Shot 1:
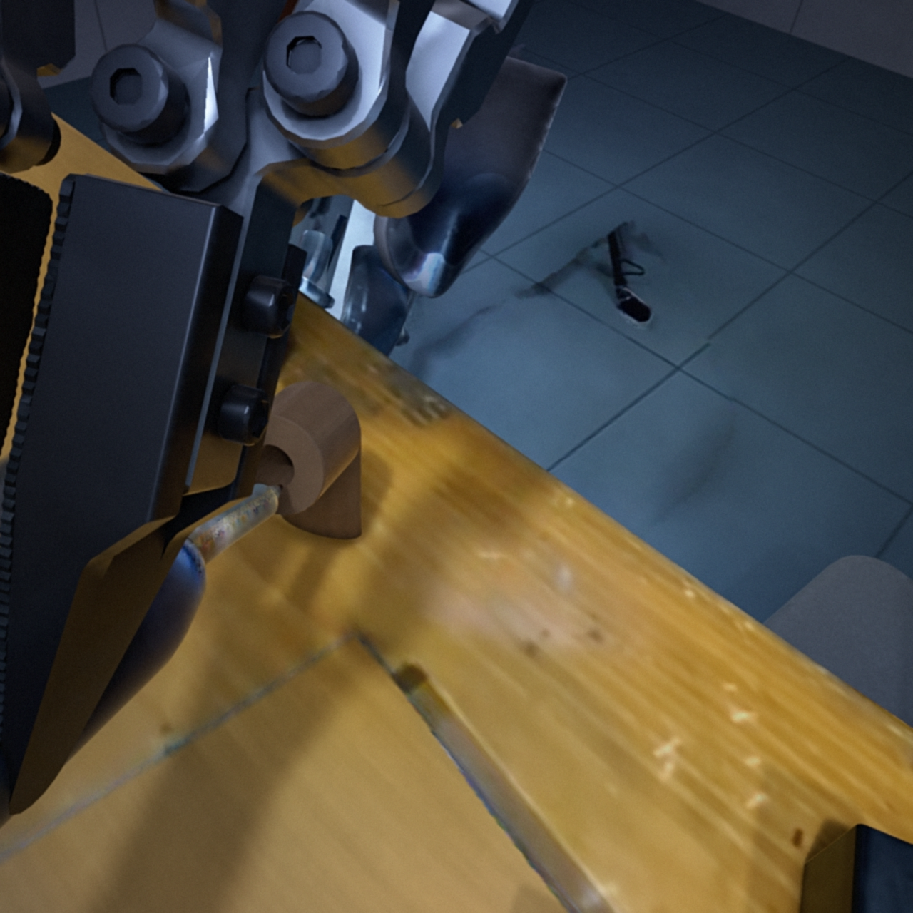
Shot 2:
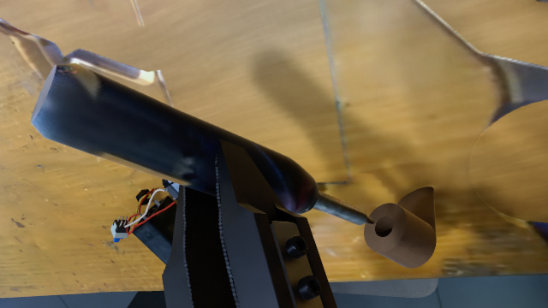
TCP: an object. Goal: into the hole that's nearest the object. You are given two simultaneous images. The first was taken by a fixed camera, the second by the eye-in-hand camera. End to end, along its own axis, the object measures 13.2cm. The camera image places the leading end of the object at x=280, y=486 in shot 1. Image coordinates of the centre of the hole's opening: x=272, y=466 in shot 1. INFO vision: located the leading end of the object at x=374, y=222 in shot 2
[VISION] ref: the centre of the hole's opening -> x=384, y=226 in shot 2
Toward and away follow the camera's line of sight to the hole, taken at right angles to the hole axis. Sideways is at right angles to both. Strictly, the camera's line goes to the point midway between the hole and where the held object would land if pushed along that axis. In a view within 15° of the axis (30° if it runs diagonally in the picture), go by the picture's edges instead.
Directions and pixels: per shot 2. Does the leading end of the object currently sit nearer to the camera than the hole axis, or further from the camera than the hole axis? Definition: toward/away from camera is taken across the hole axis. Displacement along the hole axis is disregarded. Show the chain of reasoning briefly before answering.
Shot 2: leading end at x=374, y=222, hole at x=384, y=226
Shot 1: leading end at x=280, y=486, hole at x=272, y=466
Let g be the gap along the axis, d the offset away from shot 2's camera, and s the offset downward in shot 2
s ≈ 0.6 mm
In shot 2 it looks 4.3 mm out along the axis: 0.7 g + 0.72 d = 4.3
In shot 1 it looks 3.9 mm across the axis (down is positive): 0.97 d + 0.24 s = 3.9
Solving: g = 2.2 mm, d = 3.9 mm
Answer: Further
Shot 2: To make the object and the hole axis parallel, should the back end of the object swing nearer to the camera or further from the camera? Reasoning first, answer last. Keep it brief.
If it were straight, the object would be seen about 45° from end-on
It's seen about 41° from end-on
Its back end leans 45 - 41 = 4° nearer to the camera, so its leading end points further from the camera
Answer: Further
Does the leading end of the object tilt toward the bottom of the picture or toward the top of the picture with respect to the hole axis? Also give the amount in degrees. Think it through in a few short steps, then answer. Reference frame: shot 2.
Leading end at x=374, y=222
50 mm back along its center line: x=285, y=187
If it were straight, that would be at x=286, y=172
The difference has a component of 13.6 px toward the bottom of the picture
At about 2.77 px/mm, that's 13.6 / 2.77 = 4.9 mm
Its back end leans asin(4.9 / 50) = 6° that way, so its leading end points toward the top of the picture
Answer: Up, 6°
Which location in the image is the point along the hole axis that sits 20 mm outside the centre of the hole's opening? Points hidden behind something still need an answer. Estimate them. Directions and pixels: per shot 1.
x=222, y=512
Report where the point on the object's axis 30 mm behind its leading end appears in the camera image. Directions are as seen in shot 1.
x=206, y=545
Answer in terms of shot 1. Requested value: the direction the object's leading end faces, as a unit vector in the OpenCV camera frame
[0.19, -0.28, 0.94]
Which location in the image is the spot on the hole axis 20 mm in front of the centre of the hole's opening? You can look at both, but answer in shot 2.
x=351, y=208
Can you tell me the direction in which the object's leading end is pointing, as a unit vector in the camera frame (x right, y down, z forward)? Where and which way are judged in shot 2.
[0.76, 0.34, 0.55]
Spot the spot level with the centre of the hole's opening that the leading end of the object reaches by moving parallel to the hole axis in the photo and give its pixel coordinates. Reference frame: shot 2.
x=377, y=224
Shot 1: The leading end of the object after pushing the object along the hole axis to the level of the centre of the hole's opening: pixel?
x=285, y=481
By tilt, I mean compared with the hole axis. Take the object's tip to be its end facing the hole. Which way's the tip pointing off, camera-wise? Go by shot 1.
Away from the camera.
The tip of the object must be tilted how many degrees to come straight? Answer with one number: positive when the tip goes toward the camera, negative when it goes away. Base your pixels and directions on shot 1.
+7°
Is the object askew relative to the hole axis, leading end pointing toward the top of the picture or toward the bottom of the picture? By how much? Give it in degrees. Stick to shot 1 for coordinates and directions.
Down, 3°
